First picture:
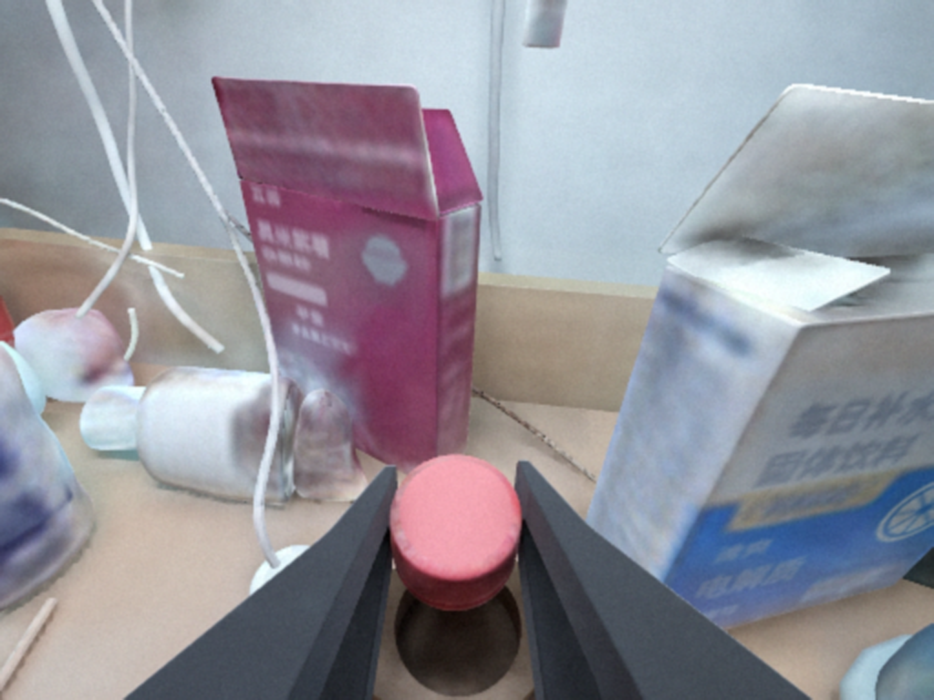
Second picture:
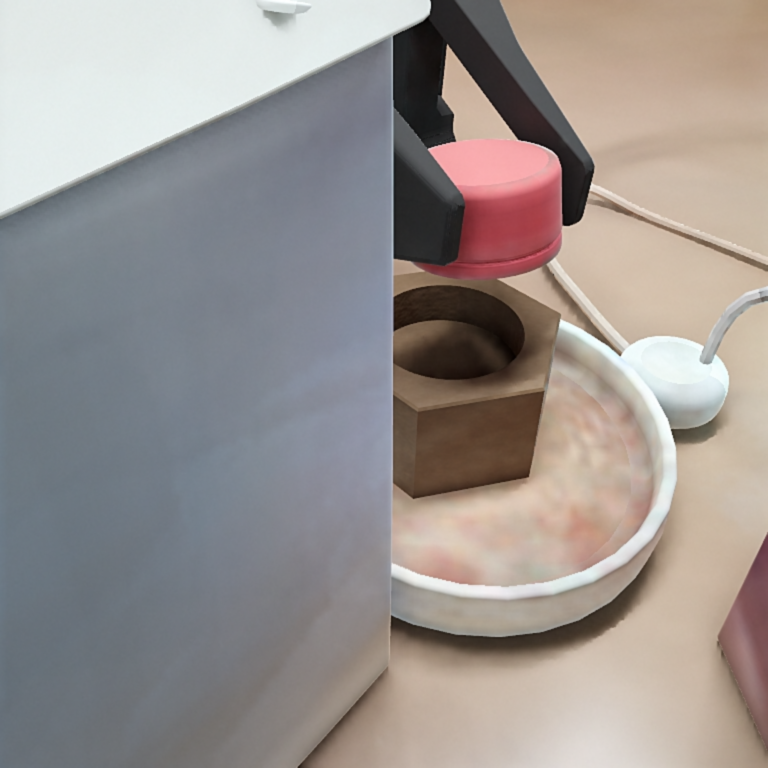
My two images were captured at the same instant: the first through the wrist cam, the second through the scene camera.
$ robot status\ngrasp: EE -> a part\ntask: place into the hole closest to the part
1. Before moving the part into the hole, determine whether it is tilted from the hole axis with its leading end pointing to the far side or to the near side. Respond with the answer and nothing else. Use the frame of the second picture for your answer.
Near side

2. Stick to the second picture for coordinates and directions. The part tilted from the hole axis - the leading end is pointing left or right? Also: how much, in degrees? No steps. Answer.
6° right

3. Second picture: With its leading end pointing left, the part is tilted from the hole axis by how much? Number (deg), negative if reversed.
-6

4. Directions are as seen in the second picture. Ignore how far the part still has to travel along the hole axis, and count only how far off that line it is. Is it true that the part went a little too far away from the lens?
No

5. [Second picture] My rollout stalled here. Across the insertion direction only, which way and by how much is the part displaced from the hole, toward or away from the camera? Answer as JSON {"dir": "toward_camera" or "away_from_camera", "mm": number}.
{"dir": "toward_camera", "mm": 3.4}

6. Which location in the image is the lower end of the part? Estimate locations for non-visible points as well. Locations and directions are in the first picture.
(454, 542)

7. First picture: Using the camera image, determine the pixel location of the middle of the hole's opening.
(458, 620)

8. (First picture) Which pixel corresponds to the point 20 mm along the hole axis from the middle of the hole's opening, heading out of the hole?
(461, 578)

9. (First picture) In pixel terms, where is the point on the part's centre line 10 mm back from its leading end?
(455, 524)

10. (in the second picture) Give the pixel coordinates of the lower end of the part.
(482, 245)

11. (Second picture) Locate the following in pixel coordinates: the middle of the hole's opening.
(447, 329)

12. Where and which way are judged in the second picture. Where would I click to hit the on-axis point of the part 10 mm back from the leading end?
(481, 199)

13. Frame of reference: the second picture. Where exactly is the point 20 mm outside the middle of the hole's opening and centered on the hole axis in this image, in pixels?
(453, 255)

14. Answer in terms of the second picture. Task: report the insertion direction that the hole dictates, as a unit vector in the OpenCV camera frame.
[-0.01, 0.75, 0.66]

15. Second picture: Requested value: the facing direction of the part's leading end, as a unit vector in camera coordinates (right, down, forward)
[0.08, 0.83, 0.55]

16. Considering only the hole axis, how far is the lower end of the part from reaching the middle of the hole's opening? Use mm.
25.2 mm

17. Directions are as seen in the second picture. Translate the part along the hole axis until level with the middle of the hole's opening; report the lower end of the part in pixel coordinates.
(472, 340)

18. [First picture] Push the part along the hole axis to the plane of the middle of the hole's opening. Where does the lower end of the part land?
(452, 596)

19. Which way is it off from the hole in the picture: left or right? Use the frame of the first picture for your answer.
Left

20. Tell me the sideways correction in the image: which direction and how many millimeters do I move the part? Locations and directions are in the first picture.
Right, 2.1 mm
